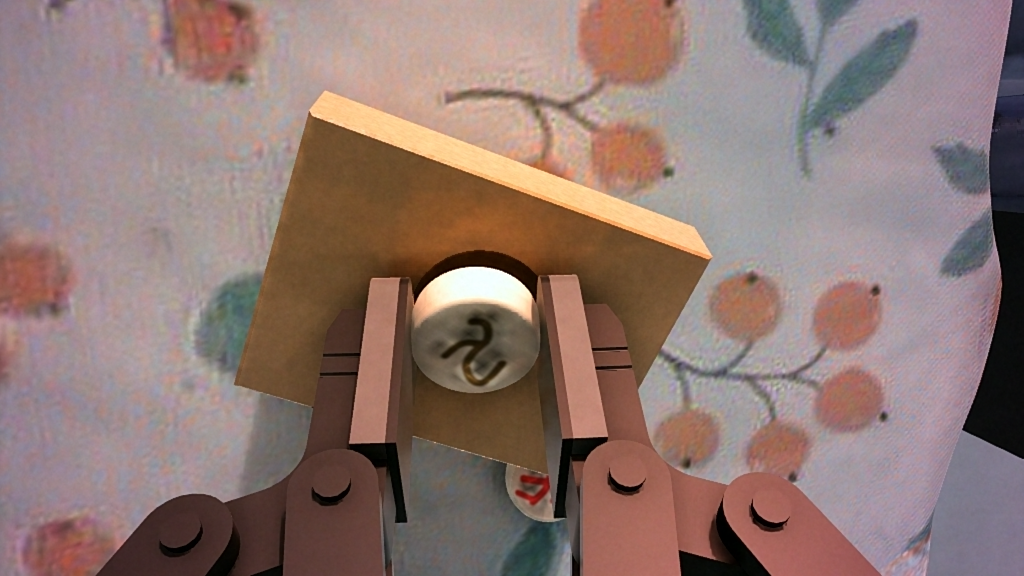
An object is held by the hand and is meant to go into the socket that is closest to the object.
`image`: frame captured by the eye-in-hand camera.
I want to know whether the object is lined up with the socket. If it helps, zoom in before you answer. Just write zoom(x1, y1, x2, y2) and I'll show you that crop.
zoom(330, 120, 650, 440)
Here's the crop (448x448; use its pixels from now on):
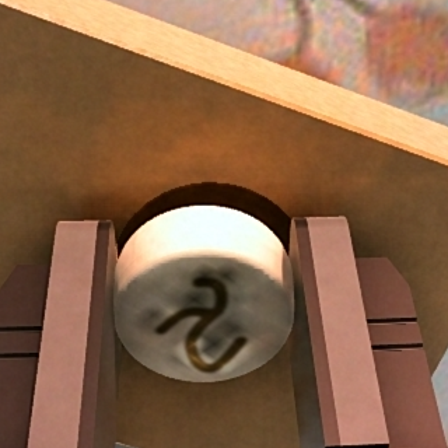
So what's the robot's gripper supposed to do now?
Tilt the object's tail end 10° nearer to the camera, pivoting on its leading end. Move the object 1 mm to the right and 1 mm further from the camera. Then push it straight in.
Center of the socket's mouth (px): (210, 271)
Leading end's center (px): (203, 271)
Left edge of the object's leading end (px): (116, 271)
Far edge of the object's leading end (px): (202, 335)
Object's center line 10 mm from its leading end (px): (204, 321)
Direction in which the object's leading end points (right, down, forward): [-0.05, -0.61, 0.79]
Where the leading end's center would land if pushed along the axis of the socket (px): (203, 261)
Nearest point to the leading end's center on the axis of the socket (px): (210, 281)
